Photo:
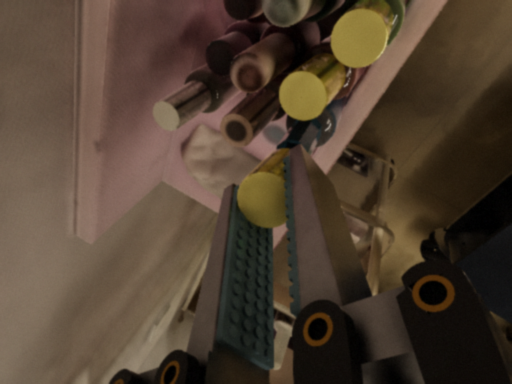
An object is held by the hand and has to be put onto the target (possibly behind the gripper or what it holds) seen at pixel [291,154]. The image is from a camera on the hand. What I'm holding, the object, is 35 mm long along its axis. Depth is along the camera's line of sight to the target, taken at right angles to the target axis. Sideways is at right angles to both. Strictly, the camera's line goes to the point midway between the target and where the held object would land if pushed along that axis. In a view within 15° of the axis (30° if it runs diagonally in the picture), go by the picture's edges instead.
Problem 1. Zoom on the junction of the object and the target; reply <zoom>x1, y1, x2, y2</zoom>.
<zoom>190, 90, 360, 260</zoom>
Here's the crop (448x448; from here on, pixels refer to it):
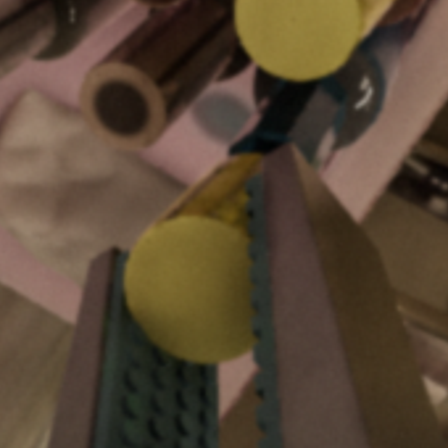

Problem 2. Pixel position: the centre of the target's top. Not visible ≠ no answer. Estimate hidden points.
(268, 171)

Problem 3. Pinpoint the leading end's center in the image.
(253, 215)

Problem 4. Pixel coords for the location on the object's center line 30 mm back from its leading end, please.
(208, 279)

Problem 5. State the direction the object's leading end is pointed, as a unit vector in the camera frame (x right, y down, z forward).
[0.28, -0.33, 0.90]

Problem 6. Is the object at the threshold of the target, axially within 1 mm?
No

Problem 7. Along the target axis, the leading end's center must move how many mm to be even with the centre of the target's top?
17.2 mm

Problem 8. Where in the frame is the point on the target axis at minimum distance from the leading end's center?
(239, 218)

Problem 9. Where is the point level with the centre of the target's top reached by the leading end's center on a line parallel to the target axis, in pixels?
(280, 168)

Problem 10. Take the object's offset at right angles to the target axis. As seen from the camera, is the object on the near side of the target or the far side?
near

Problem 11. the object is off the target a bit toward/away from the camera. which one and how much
toward, 1.8 mm

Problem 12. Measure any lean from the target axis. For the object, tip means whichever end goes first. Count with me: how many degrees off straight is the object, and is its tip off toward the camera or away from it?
14 degrees, away from the camera.

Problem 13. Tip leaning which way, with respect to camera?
Away from the camera.

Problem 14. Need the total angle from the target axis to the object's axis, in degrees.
14°
